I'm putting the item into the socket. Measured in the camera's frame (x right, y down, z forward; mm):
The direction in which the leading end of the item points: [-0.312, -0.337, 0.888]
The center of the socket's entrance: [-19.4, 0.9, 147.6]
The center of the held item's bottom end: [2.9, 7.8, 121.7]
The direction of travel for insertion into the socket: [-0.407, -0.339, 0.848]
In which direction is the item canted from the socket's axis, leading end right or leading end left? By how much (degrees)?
6 degrees right

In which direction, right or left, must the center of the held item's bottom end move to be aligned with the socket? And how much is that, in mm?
9.5 mm left

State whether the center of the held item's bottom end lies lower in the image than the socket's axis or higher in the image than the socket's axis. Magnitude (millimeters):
3.2 mm higher
